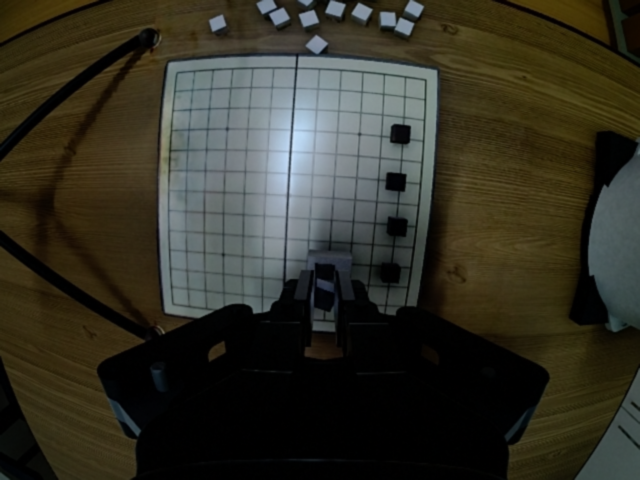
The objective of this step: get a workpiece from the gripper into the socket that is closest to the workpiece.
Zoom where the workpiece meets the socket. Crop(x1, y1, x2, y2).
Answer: crop(260, 240, 360, 340)
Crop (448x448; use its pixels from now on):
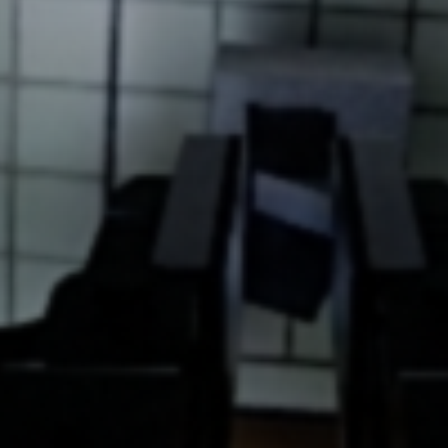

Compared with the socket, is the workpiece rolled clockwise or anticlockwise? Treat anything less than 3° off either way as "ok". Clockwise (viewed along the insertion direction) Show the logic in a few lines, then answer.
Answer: Across its leading end, its midline runs from x=239, y=211 to x=329, y=242
Matched to the socket, that would run from x=236, y=224 to x=332, y=229
So it's rolled about 17° clockwise
Answer: clockwise

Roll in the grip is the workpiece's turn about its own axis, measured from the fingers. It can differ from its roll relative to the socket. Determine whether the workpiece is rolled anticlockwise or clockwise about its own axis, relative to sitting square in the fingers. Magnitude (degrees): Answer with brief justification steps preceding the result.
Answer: Across its leading end, its midline runs from x=239, y=211 to x=329, y=242
Square in the fingers, that would run from x=236, y=226 to x=332, y=227
So it's rolled about 20° clockwise
Answer: 20° clockwise

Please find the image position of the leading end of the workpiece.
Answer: x=284, y=227

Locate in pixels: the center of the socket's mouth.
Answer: x=289, y=150

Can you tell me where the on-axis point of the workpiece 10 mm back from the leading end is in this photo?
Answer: x=284, y=266

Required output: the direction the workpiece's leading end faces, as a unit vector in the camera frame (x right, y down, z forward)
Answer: [0.01, -0.28, 0.96]

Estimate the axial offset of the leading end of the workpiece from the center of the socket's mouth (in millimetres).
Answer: 29.1

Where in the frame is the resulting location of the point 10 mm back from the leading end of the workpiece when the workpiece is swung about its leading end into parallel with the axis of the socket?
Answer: x=282, y=258

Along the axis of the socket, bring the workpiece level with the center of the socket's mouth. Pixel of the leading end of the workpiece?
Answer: x=288, y=152

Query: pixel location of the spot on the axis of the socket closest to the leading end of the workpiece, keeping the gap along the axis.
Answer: x=285, y=224
